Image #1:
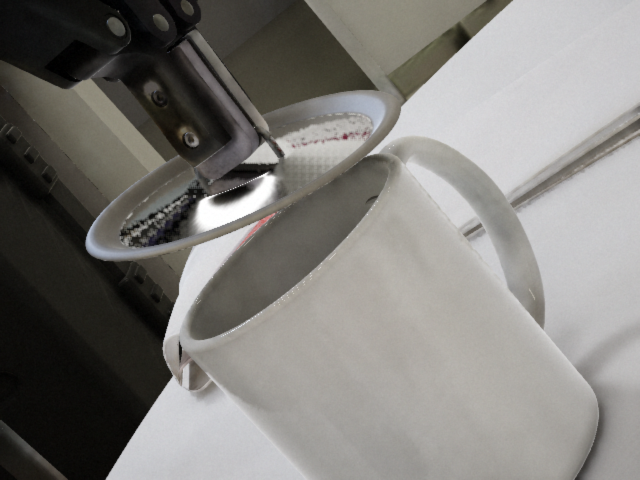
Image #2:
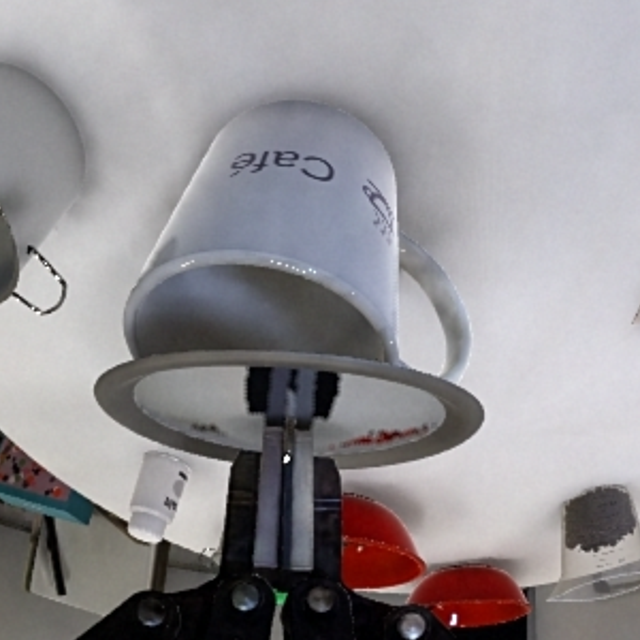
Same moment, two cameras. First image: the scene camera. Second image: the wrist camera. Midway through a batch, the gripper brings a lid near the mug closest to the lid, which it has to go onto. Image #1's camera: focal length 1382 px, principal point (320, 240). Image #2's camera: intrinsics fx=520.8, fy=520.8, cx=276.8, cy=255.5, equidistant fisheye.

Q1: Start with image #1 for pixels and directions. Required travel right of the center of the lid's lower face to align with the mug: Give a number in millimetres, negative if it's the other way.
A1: -4
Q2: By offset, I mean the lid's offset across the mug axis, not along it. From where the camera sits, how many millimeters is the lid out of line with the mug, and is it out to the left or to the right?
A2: 4 mm, to the right
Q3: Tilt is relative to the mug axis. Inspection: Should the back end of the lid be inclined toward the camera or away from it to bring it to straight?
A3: The back end should be inclined 5° away from the camera.
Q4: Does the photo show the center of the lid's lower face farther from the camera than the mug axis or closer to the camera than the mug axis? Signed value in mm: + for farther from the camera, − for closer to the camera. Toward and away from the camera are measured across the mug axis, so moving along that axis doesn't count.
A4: 13
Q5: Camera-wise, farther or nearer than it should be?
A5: Farther
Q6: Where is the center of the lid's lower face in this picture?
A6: (245, 179)
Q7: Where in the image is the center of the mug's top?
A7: (284, 245)
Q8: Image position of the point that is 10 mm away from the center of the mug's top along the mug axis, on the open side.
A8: (262, 220)
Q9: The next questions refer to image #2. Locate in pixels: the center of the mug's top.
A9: (254, 363)
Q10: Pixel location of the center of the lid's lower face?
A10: (288, 419)
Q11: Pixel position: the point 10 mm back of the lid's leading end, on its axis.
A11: (285, 456)
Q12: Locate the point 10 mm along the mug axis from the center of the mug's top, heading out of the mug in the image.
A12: (247, 391)
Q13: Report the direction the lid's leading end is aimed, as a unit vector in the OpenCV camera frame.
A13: [0.08, -0.82, 0.56]
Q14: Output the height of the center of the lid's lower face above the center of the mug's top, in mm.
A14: 19
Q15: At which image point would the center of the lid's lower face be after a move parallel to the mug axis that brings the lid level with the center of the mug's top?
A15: (298, 361)
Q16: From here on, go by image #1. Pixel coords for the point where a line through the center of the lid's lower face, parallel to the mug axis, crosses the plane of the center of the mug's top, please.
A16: (288, 228)
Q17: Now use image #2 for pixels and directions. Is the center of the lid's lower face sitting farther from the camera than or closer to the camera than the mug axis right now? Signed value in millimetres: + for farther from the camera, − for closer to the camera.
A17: -5
